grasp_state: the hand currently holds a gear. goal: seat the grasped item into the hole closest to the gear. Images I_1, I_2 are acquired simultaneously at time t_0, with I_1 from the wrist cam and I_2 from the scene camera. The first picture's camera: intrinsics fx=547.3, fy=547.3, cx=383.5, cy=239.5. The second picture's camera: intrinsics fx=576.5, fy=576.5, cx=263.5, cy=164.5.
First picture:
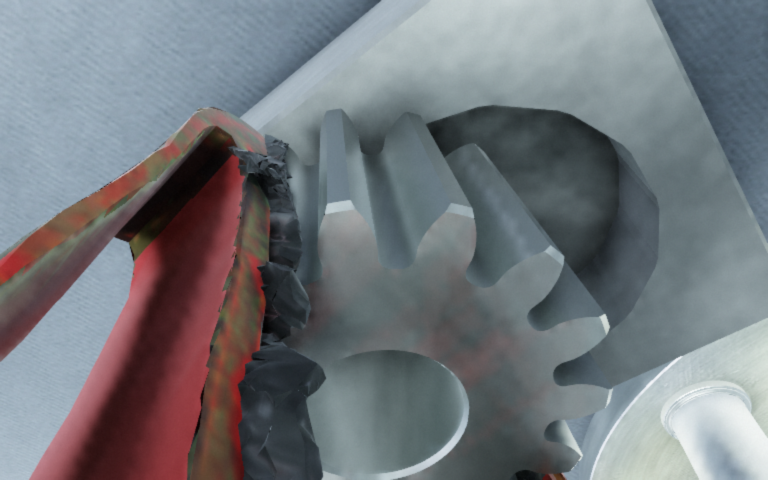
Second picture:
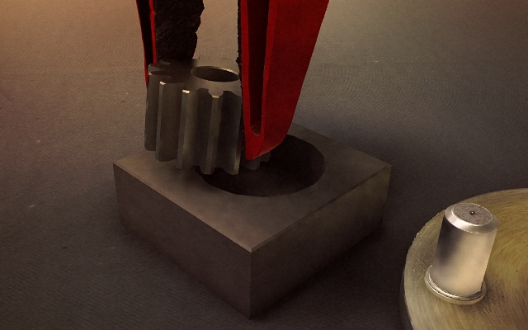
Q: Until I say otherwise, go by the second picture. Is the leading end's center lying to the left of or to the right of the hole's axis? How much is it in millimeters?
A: 17.5 mm left
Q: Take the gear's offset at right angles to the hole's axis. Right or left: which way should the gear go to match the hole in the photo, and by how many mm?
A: Right, 17.5 mm
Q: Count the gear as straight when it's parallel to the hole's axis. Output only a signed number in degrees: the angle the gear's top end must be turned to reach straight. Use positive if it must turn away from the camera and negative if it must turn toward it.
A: -4
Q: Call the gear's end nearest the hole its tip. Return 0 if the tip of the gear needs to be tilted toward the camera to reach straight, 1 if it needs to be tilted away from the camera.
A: 1
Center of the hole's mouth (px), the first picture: [490, 264]
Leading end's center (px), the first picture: [362, 268]
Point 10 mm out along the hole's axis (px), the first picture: [502, 310]
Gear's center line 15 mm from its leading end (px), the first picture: [371, 343]
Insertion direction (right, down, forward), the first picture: [0.02, -0.53, 0.85]
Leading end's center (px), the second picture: [207, 147]
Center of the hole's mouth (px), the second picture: [259, 160]
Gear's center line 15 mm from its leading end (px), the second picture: [212, 105]
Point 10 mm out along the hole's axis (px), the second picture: [260, 134]
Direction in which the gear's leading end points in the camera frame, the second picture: [-0.14, 0.89, 0.43]
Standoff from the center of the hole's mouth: 4.7 mm
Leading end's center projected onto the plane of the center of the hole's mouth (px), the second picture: [208, 159]
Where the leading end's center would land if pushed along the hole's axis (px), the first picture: [364, 249]
